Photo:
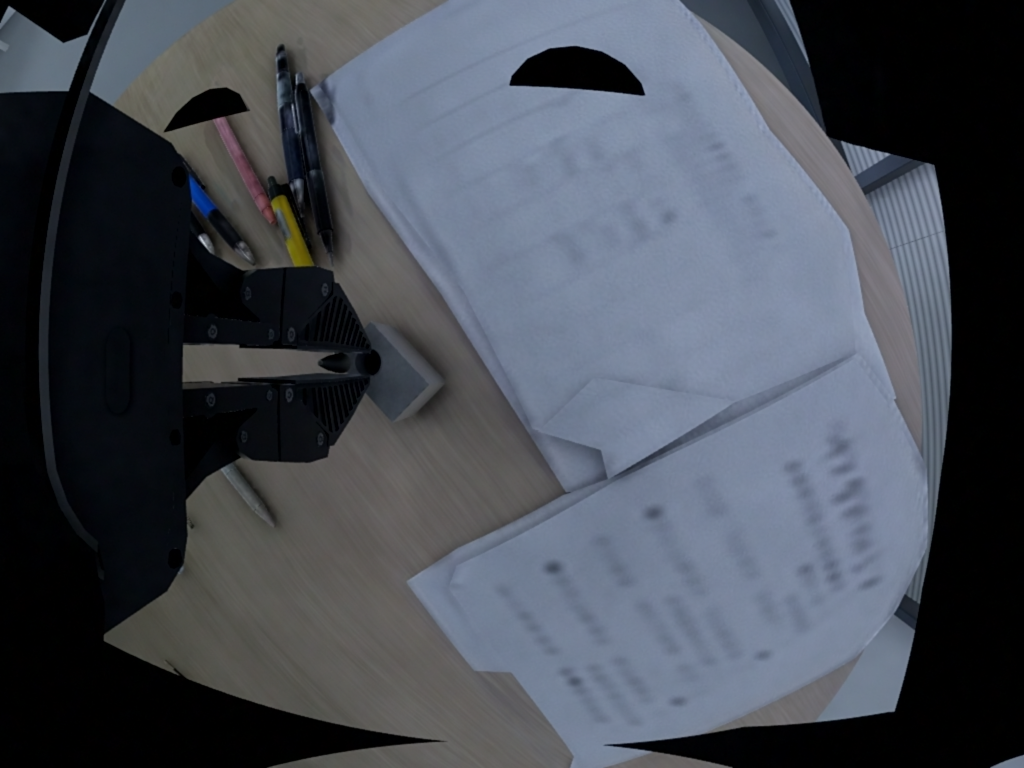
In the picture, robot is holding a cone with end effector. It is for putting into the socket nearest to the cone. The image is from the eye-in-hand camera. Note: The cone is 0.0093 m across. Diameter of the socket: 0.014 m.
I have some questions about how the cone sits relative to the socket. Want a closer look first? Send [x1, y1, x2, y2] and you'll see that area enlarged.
[310, 320, 420, 430]
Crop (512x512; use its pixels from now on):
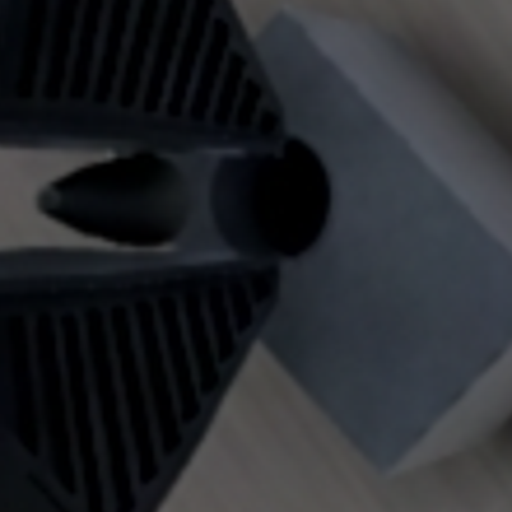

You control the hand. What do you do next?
Swing the cone's back end 3° towards the camera, pivoting on its leading end. Move the cone 6.4 mm towards the camera. Then push it straight in.

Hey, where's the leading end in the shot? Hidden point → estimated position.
[149, 201]

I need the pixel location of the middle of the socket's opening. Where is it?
[269, 197]

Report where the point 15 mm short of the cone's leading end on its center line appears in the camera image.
[73, 200]

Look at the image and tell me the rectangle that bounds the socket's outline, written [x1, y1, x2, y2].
[209, 130, 330, 263]

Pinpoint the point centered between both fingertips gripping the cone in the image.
[152, 202]

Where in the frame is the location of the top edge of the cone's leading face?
[150, 154]

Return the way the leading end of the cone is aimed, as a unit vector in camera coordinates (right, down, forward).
[0.14, -0.03, 0.99]

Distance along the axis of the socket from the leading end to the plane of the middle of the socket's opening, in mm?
15.9 mm
